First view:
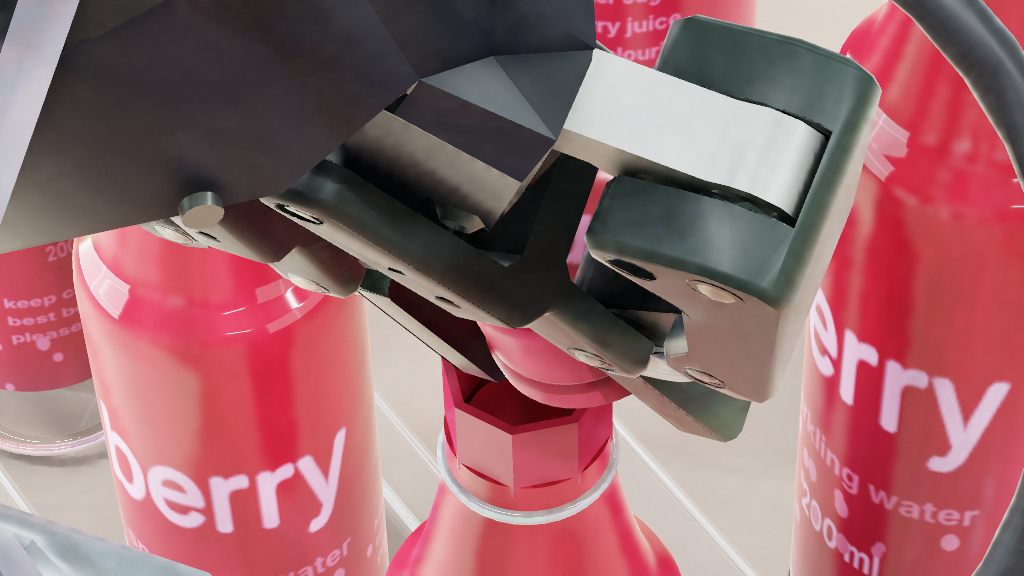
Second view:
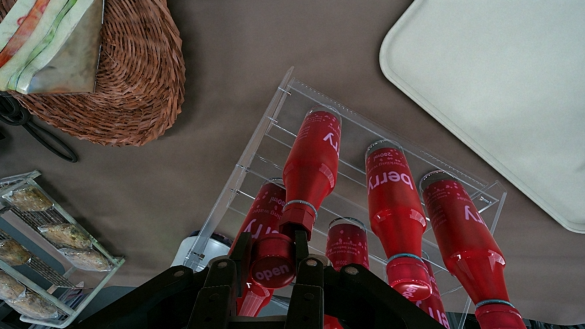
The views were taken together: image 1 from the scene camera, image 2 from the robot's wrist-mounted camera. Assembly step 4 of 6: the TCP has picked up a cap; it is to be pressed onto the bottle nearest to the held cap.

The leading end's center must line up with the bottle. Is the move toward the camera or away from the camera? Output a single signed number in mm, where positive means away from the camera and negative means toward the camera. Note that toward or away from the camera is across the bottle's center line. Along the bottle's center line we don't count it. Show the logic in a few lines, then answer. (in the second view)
The second view: leading end at (274, 251), bottle at (294, 233)
The first view: leading end at (595, 315), bottle at (526, 367)
Let g be the gap along the axis, d the offset away from the second view's camera, and s the offset to the right in the second view
s ≈ -9.8 mm
In the second view it looks 14.3 mm out along the axis: 0.79 g + 0.61 d + 0.02 s = 14.3
In the first view it looks 9.5 mm across the axis (right is positive): 0.68 d - 0.73 s = 9.5
Solving: g = 15.7 mm, d = 3.4 mm
=> -3.4
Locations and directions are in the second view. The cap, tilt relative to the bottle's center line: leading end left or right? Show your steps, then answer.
Leading end at (274, 251)
10 mm back along its center line: (273, 263)
If it were straight, that would be at (269, 265)
The difference has a component of 3.0 px right
At about 1.64 px/mm, that's 3.0 / 1.64 = 1.8 mm
Its tail end leans asin(1.8 / 10) = 10° that way, so its leading end points left
=> Left
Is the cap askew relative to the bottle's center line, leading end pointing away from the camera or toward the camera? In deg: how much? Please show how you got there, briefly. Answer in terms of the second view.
Leading end at (274, 251)
10 mm back along its center line: (273, 263)
If it were straight, that would be at (269, 265)
The difference has a component of 2.3 px toward the camera
At about 0.9 px/mm, that's 2.3 / 0.9 = 2.6 mm
Its tail end leans asin(2.6 / 10) = 15° that way, so its leading end points away from the camera
=> Away, 15°
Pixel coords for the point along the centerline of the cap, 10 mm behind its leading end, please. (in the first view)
(572, 274)
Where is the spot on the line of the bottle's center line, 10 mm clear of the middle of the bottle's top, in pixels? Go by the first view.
(525, 321)
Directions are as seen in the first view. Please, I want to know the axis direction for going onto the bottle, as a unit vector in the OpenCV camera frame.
[0.02, 0.64, 0.76]
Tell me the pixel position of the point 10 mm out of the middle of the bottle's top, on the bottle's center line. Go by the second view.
(291, 245)
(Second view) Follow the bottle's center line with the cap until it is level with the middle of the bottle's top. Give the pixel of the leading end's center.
(280, 232)
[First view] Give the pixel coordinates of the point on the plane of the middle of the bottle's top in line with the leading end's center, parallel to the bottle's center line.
(595, 388)
